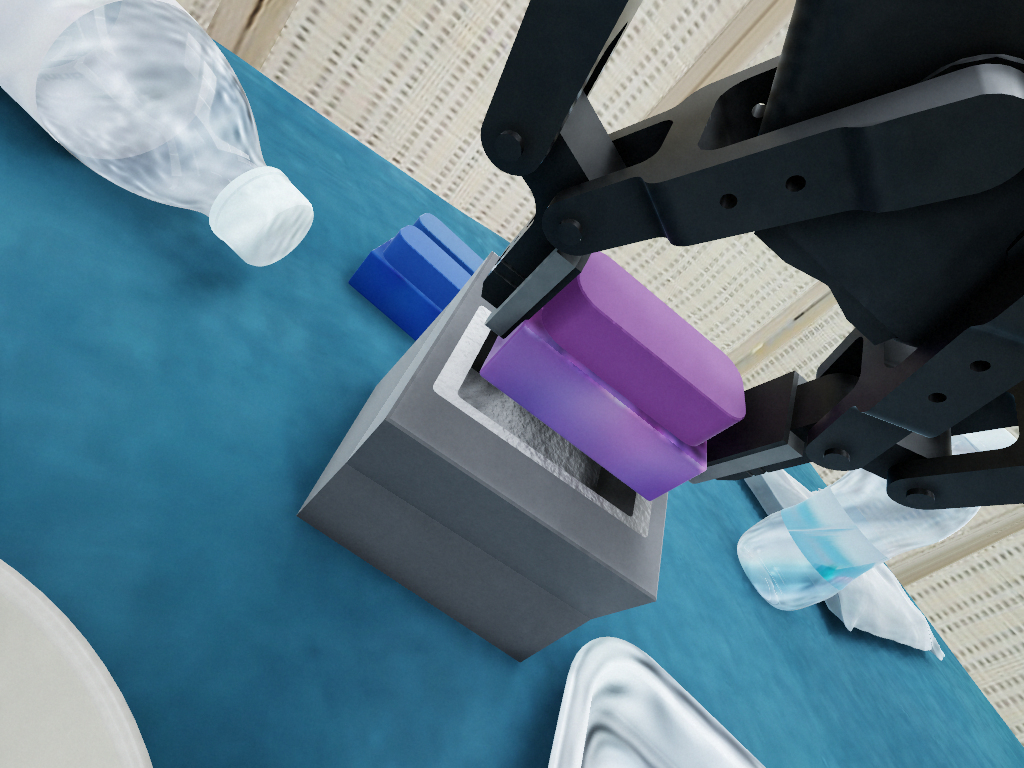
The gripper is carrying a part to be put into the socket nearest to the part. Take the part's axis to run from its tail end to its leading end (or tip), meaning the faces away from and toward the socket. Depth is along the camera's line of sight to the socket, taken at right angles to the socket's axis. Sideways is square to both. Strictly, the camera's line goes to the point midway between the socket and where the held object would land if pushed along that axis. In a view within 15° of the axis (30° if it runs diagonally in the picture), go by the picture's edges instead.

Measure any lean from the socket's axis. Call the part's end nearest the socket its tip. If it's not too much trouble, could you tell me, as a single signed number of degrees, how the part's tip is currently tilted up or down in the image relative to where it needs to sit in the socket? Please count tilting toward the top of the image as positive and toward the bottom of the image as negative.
-2°
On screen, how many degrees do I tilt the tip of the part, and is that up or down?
2°, up
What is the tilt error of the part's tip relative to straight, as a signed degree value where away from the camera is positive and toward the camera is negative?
-4°
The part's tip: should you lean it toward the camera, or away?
away
